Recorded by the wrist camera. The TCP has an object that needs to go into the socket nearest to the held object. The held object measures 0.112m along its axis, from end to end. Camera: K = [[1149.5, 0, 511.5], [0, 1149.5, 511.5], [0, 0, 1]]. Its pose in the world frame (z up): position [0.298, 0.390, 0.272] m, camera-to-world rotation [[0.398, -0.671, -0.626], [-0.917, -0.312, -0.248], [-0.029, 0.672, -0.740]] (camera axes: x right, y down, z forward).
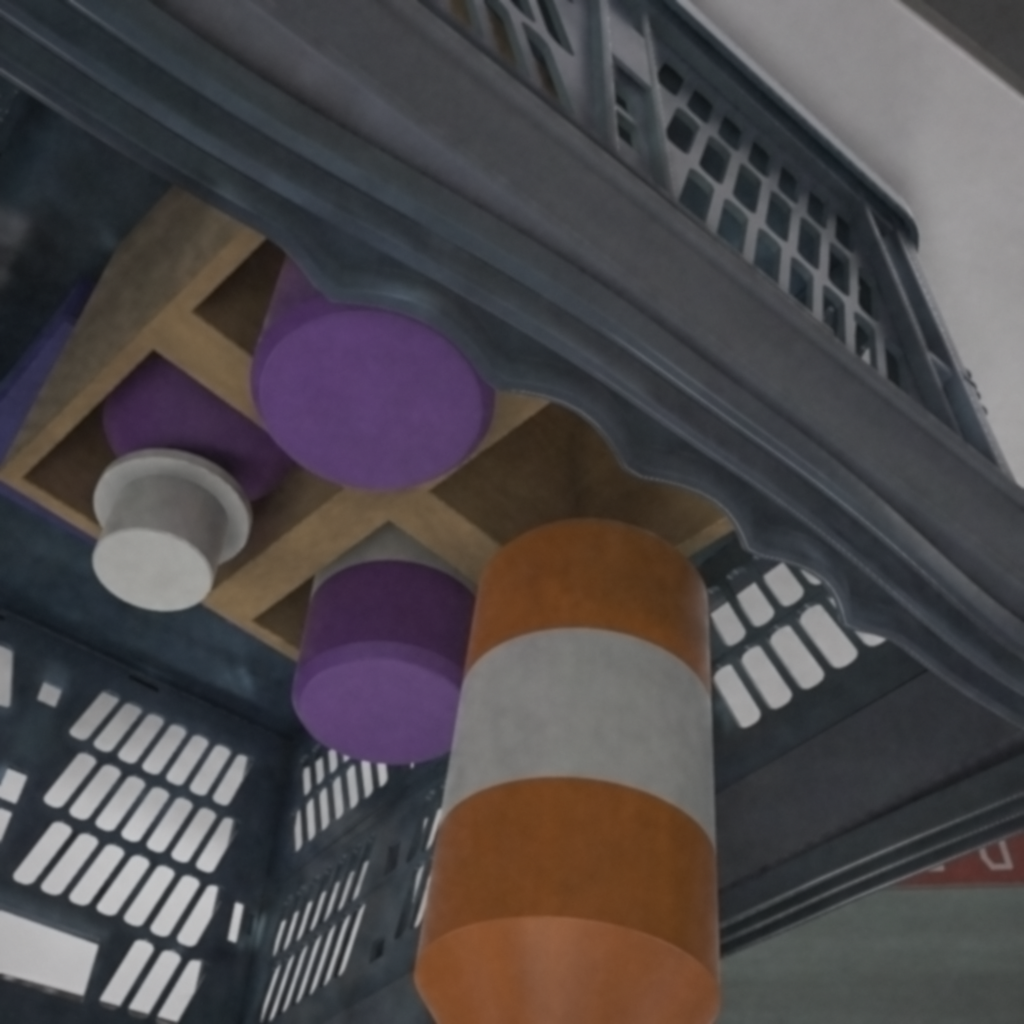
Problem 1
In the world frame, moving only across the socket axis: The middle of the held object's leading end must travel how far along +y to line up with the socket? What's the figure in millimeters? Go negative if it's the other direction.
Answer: -3.3
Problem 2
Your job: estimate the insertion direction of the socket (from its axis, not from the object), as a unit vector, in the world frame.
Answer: [0.00, 0.00, -1.00]
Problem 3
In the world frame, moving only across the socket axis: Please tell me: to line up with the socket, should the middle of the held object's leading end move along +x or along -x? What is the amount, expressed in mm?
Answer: 5.9 mm -x
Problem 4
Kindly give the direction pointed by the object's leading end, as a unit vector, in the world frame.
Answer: [0.04, -0.06, -1.00]
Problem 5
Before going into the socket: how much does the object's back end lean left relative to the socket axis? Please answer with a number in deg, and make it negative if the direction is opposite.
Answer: 4
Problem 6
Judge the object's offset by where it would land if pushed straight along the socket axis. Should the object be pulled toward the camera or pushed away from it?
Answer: pushed
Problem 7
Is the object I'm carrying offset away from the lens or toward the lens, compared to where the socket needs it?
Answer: It's offset toward the lens.
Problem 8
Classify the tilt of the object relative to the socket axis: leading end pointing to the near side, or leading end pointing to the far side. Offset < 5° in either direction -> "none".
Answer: none
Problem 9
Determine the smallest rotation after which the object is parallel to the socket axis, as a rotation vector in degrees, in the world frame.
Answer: [3, 2, 0]
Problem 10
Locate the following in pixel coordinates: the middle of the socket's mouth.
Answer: (590, 495)
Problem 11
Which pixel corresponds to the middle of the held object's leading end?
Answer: (592, 592)
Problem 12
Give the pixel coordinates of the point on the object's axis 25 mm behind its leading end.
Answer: (584, 706)
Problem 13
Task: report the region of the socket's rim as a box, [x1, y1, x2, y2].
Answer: [428, 361, 753, 606]
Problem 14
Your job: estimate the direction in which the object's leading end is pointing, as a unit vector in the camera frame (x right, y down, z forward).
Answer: [0.10, -0.68, 0.73]
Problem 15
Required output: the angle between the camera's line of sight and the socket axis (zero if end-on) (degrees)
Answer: 41
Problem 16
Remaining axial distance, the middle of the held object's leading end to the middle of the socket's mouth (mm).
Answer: 33.4 mm
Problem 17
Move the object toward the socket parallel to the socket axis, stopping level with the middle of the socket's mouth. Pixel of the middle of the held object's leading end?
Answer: (588, 469)
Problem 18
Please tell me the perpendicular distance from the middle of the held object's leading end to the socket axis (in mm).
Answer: 6.8
